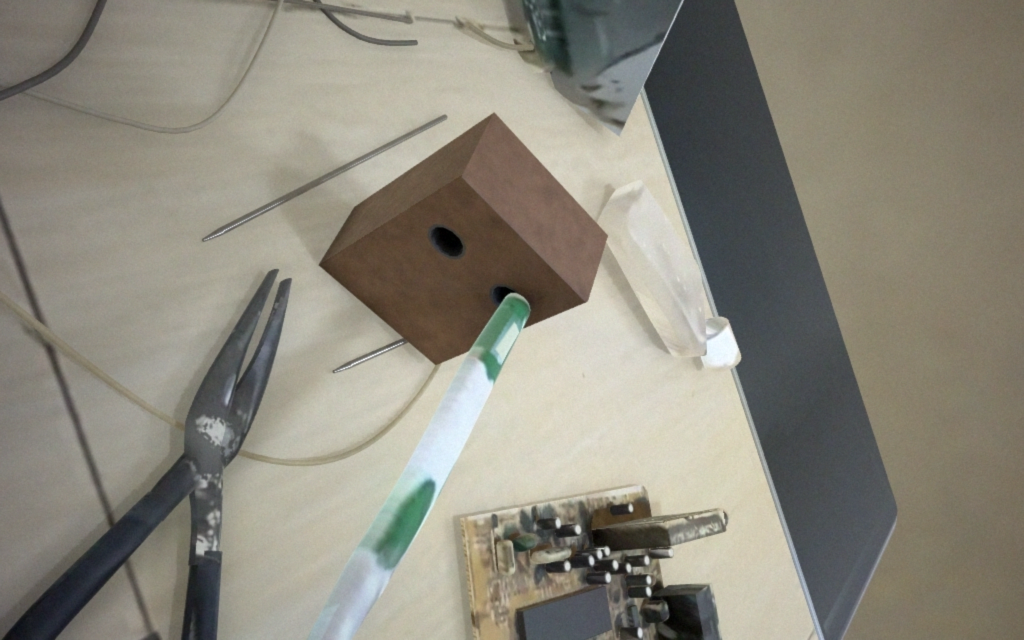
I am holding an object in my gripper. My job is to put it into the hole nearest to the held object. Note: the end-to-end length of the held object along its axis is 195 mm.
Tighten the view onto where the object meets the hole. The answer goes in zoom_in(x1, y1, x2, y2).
zoom_in(450, 270, 600, 420)
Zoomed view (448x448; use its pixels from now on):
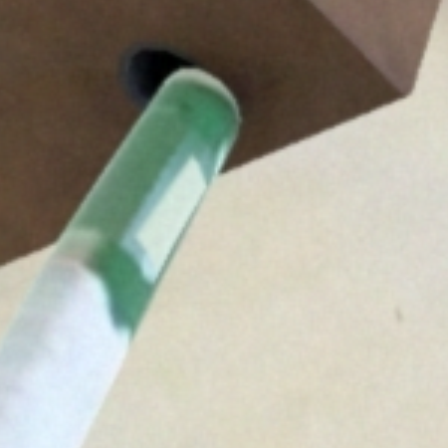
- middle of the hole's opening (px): [171, 89]
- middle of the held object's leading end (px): [202, 107]
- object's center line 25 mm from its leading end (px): [129, 235]
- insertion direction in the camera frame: [0.27, -0.72, 0.63]
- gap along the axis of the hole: 2 mm
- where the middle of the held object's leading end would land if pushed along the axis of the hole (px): [207, 94]
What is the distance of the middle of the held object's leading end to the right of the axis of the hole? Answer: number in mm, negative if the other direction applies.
4
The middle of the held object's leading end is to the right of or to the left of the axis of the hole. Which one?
right
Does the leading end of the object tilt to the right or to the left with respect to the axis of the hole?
right
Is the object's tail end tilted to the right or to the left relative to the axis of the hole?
left
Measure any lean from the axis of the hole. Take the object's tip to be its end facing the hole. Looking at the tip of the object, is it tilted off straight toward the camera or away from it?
Away
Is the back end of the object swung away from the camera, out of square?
No
